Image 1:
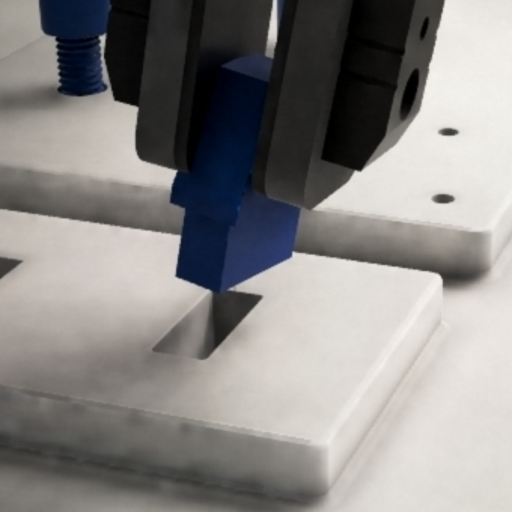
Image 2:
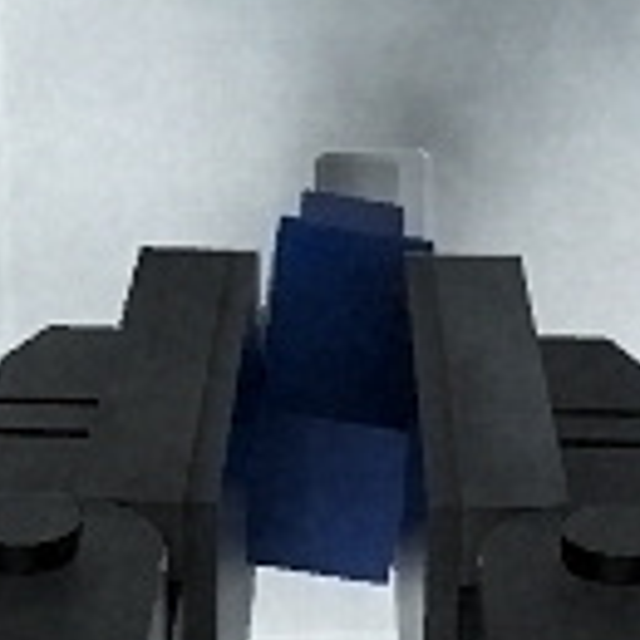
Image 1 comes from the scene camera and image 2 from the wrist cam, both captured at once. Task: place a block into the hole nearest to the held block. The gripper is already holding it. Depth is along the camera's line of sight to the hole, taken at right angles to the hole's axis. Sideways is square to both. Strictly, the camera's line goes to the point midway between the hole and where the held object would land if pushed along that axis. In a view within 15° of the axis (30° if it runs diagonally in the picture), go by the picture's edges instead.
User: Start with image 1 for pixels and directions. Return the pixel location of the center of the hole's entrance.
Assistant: (208, 321)
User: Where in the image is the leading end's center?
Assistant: (235, 266)
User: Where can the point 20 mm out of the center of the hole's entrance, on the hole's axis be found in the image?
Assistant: (202, 178)
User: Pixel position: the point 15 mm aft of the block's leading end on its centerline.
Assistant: (253, 155)
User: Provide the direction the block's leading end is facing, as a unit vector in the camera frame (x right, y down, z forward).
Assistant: [-0.19, 0.90, 0.40]
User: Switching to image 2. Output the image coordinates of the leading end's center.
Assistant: (329, 328)
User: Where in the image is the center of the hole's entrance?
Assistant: (370, 294)
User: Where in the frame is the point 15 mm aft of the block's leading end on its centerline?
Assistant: (326, 420)
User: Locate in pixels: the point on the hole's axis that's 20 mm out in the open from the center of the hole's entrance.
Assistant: (423, 378)
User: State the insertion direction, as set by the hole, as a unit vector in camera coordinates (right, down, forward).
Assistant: [-0.20, -0.29, 0.94]
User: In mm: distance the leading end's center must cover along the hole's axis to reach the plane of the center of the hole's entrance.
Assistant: 9 mm
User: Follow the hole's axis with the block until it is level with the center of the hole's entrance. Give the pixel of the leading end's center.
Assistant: (310, 293)
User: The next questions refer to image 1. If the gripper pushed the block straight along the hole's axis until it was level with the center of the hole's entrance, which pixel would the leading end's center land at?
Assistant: (237, 326)
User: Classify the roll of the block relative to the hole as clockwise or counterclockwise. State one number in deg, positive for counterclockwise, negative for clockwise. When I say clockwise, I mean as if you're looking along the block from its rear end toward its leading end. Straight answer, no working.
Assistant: -9.1
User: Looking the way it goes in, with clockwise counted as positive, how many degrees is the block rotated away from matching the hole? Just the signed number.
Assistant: +9.1
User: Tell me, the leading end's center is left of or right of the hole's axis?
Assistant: right
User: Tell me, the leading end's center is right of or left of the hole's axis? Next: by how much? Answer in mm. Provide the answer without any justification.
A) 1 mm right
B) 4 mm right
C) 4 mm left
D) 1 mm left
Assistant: B
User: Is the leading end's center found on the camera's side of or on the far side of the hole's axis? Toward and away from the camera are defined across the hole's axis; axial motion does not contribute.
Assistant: camera's side
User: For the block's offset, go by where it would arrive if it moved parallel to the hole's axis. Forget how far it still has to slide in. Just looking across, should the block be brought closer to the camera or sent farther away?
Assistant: farther away
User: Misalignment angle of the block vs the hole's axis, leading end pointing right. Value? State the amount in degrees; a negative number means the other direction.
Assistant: -10.4
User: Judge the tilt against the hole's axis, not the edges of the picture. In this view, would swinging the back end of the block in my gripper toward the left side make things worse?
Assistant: No
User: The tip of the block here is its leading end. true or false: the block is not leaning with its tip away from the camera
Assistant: true
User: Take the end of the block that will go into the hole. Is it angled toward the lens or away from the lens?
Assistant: Toward the lens
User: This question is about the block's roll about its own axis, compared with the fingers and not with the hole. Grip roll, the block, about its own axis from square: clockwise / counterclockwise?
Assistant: clockwise
